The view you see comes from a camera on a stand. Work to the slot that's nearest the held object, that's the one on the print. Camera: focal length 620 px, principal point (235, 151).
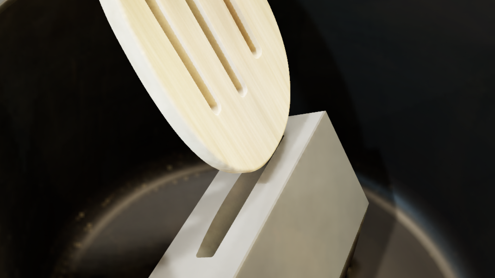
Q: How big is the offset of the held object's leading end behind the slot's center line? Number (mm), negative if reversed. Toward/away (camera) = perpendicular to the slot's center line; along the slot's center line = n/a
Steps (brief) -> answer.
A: Leading end at (269, 150), slot at (240, 191)
Gap along the axis ≈ 6.6 mm
Pushed straight in, it lands at (278, 167)
Its miss has a component of 2.1 px away from the viewer
Scale that way ≈ 1.67 px/mm
Offset = 2.1 / 1.67 = 1.3 mm
Answer: 1.3
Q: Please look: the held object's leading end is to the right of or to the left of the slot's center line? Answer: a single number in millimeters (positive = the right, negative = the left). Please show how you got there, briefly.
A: Leading end at (269, 150), slot at (240, 191)
Gap along the axis ≈ 6.6 mm
Pushed straight in, it lands at (278, 167)
Its miss has a component of 44.9 px to the right
Scale that way ≈ 3.25 px/mm
Offset = 44.9 / 3.25 = 13.8 mm
Answer: 13.8
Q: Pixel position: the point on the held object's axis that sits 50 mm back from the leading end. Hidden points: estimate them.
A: (192, 6)
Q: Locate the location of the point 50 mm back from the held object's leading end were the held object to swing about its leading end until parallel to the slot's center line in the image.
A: (191, 6)
